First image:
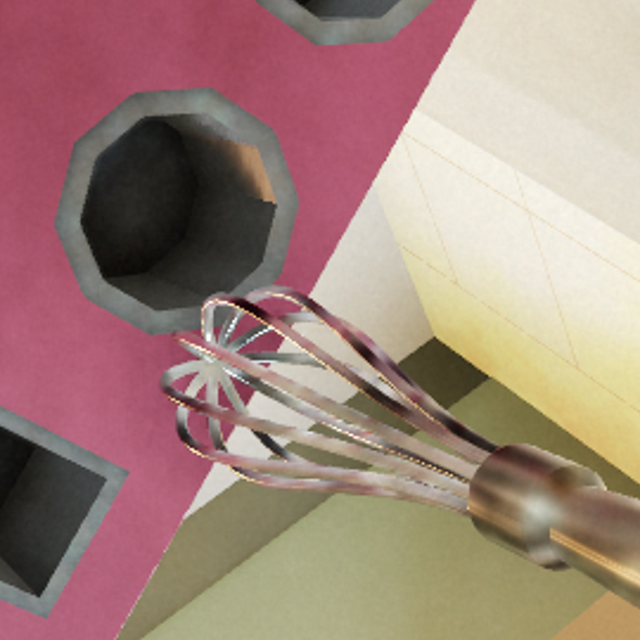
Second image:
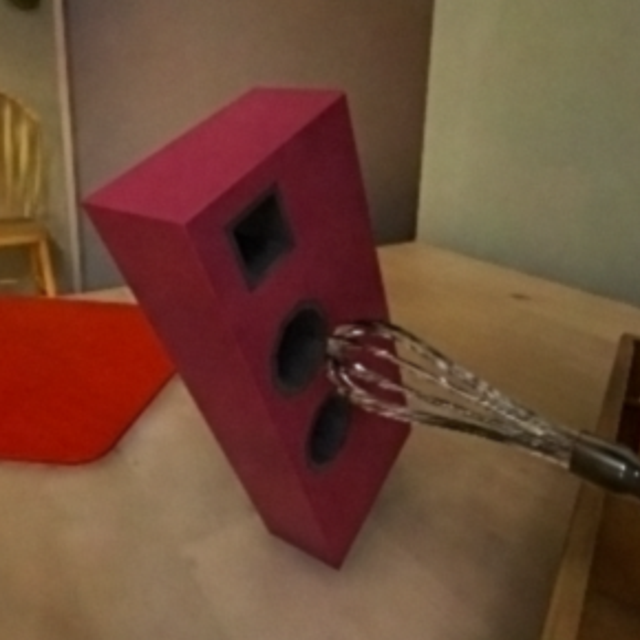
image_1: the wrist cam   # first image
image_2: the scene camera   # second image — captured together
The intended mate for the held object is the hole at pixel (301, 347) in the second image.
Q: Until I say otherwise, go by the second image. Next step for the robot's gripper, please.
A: Tilt the held object's back end 5 degrees toward the top of the picture, pivoting on its leading end. Move the held object 2.8 mm toward the bottom of the picture and 13.4 mm to the far side. Then guide it straight in.
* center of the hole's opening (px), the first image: (181, 212)
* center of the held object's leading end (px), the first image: (214, 360)
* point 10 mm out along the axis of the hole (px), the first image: (212, 222)
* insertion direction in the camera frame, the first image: [-0.54, -0.25, 0.80]
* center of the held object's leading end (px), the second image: (331, 345)
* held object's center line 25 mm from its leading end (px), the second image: (426, 385)
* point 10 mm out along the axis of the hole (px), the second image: (333, 358)
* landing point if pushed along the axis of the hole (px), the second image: (278, 328)
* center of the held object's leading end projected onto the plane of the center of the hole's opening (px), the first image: (165, 336)
